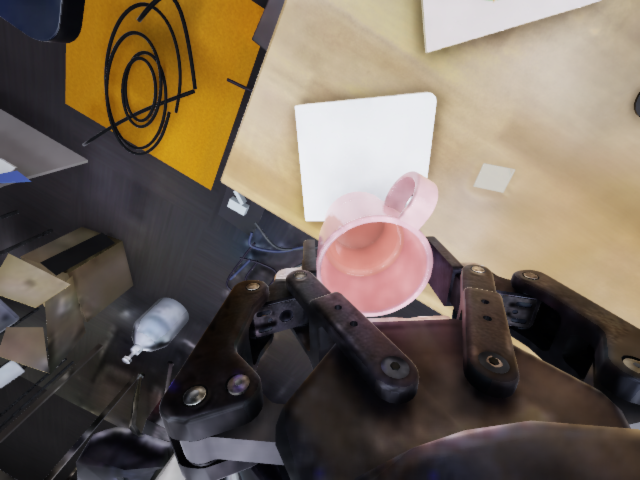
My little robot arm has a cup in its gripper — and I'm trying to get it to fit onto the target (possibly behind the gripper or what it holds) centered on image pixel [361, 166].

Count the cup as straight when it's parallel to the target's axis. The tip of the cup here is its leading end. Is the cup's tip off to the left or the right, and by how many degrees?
The left, 13°
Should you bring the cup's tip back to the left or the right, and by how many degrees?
The right, 13°
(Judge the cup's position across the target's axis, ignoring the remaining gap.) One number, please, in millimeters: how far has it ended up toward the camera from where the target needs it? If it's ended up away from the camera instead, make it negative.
-32.6 mm
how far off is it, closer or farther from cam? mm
farther, 32.6 mm
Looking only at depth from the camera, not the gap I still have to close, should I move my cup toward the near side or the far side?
Toward the near side.
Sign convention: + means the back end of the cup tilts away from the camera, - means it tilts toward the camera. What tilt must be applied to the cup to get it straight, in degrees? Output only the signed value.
+6
